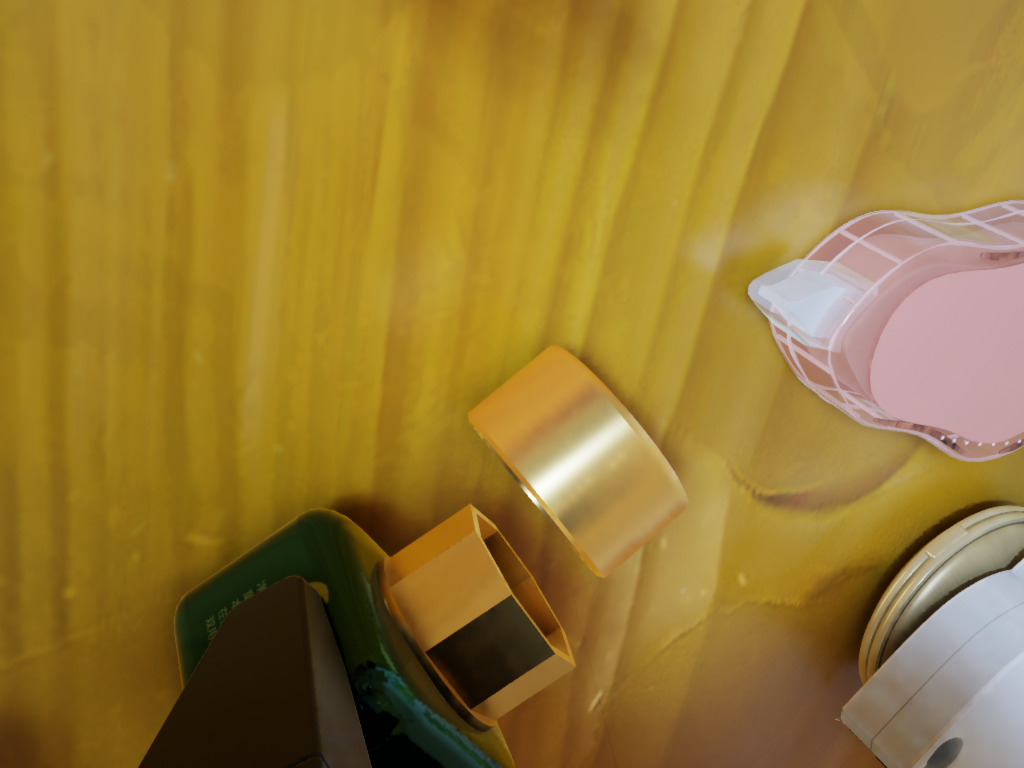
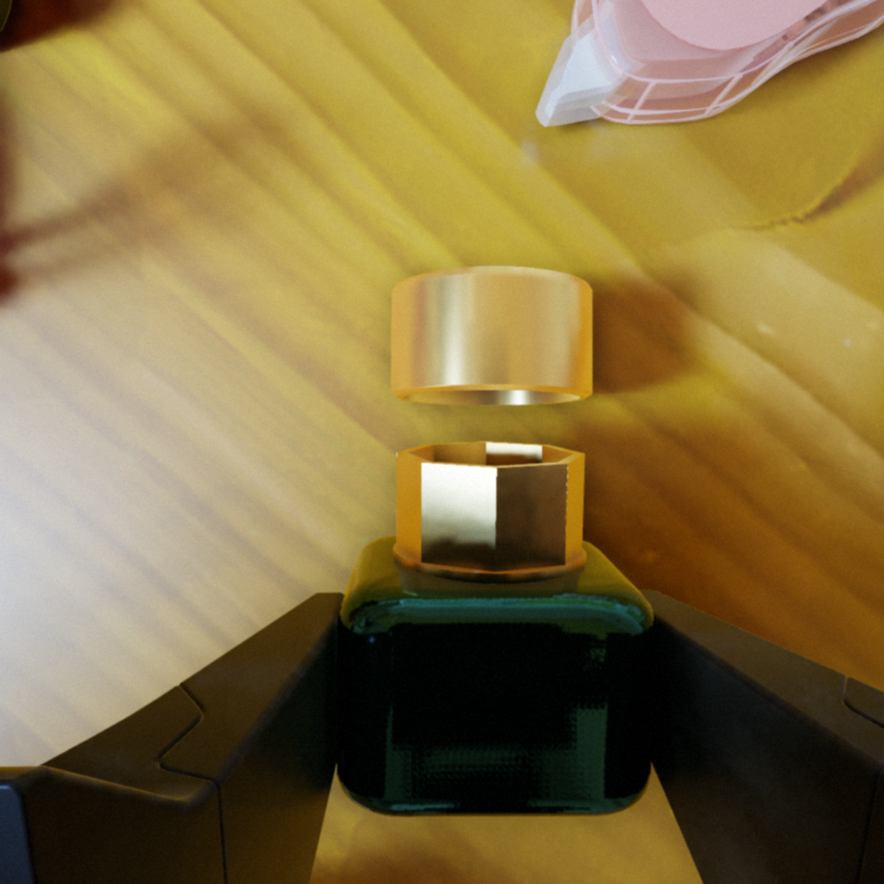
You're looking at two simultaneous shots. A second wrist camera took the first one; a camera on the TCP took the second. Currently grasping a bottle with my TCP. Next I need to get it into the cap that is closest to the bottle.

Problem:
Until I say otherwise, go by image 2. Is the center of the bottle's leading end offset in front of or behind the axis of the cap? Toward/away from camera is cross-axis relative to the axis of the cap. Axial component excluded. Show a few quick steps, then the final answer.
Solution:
Image 2: leading end at (490, 450), cap at (490, 398)
Image 1: leading end at (524, 582), cap at (532, 497)
Let g be the gap along the axis, d the offset away from image 2's camera, and s the offset to the right in image 2
s ≈ 0.0 mm
In image 2 it looks 7.1 mm out along the axis: 1.0 g + 0.08 d = 7.1
In image 1 it looks 8.0 mm across the axis (down is positive): -0.63 d + 0.77 s = 8.0
Solving: g = 8.1 mm, d = -12.7 mm
Final answer: in front

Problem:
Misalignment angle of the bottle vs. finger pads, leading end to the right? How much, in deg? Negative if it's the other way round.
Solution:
1

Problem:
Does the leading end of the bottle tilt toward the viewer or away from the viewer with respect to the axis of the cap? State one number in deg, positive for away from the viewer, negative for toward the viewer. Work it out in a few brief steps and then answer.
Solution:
Leading end at (490, 450)
30 mm back along its center line: (485, 663)
If it were straight, that would be at (489, 672)
The difference has a component of 7.3 px away from the viewer
At about 1.98 px/mm, that's 7.3 / 1.98 = 3.7 mm
Its back end leans asin(3.7 / 30) = 7° that way, so its leading end points toward the viewer
Final answer: -7

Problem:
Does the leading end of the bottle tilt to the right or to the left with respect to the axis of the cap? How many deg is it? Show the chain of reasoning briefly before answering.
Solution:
Leading end at (490, 450)
30 mm back along its center line: (485, 663)
If it were straight, that would be at (489, 672)
The difference has a component of 3.9 px to the left
At about 7.3 px/mm, that's 3.9 / 7.3 = 0.5 mm
Its back end leans asin(0.5 / 30) = 1° that way, so its leading end points to the right
Final answer: right, 1 deg
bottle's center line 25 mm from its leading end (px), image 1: (370, 688)
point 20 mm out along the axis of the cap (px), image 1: (424, 588)
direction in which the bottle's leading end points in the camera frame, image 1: [0.82, -0.57, -0.02]
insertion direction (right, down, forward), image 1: [0.77, -0.63, 0.07]
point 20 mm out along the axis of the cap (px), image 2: (490, 529)
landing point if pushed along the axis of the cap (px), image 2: (490, 390)
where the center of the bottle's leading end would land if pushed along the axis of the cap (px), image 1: (571, 543)

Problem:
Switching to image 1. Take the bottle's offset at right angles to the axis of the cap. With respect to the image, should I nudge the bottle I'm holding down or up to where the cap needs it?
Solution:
up

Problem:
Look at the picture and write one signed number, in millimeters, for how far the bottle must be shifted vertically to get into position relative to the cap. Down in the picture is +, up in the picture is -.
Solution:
-8.3 mm

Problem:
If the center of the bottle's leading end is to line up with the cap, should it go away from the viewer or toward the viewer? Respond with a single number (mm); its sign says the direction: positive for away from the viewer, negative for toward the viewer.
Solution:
9.5

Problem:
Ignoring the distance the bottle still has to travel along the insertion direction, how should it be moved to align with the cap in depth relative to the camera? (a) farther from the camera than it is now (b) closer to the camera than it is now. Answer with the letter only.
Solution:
a
